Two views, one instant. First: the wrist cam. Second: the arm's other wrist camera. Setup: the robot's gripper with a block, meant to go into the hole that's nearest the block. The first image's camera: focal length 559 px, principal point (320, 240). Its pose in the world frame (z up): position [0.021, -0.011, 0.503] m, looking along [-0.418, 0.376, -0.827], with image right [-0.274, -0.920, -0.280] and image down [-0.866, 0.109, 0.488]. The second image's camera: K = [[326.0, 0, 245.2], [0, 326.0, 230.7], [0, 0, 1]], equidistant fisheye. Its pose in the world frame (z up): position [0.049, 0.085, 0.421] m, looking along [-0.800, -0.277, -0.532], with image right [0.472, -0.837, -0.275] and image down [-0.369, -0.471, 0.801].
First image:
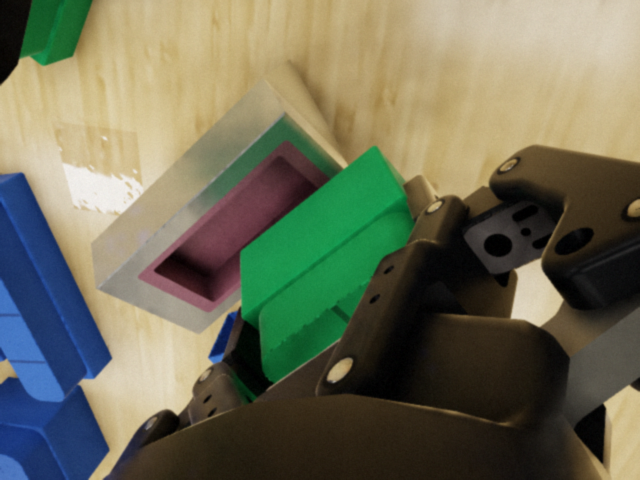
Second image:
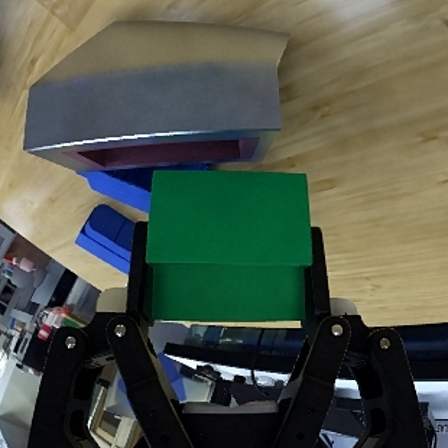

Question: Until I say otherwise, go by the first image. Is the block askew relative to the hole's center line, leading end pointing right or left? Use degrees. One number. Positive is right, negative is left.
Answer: +9
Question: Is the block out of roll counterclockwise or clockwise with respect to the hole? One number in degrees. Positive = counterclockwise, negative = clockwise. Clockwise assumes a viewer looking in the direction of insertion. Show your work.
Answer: Across its leading end, its midline runs from (267, 277) to (400, 174)
Matched to the hole, that would run from (268, 278) to (399, 173)
So it's rolled about 1° clockwise
Answer: -1
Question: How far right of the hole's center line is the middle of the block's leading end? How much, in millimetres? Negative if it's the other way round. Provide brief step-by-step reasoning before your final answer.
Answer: Leading end at (331, 228), hole at (243, 234)
Gap along the axis ≈ 12.7 mm
Pushed straight in, it lands at (319, 207)
Its miss has a component of 79.7 px right
Scale that way ≈ 2.66 px/mm
Offset = 79.7 / 2.66 = 30.0 mm
Answer: +30.0
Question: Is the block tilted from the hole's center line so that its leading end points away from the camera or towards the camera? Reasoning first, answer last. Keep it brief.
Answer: If it were straight, the block would be seen about 46° from end-on
It's seen about 32° from end-on
Its back end leans 46 - 32 = 14° towards the camera, so its leading end points away from the camera
Answer: Away
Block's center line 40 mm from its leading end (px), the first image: (351, 293)
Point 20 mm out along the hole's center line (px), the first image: (258, 270)
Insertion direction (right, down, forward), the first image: [-0.35, -0.63, 0.69]
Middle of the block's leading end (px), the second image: (229, 186)
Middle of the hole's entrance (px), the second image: (163, 154)
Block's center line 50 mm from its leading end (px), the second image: (228, 301)
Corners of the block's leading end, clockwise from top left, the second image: (152, 169), (307, 173), (291, 200), (164, 198)
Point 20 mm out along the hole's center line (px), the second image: (164, 202)
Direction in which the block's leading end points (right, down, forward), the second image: [-0.01, -0.96, 0.27]
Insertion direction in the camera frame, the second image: [-0.05, -1.00, -0.01]
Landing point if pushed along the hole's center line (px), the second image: (228, 158)
